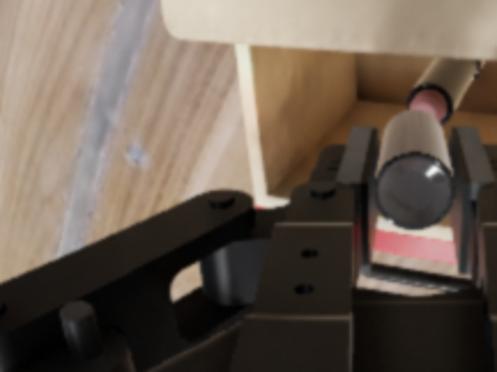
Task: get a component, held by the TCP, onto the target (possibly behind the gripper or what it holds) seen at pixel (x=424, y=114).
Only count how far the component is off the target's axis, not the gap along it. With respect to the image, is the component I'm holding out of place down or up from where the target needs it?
down
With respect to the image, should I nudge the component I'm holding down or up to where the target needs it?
up
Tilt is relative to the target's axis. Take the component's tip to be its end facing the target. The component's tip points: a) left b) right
a
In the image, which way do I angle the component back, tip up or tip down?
Tip up
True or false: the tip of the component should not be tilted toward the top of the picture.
False
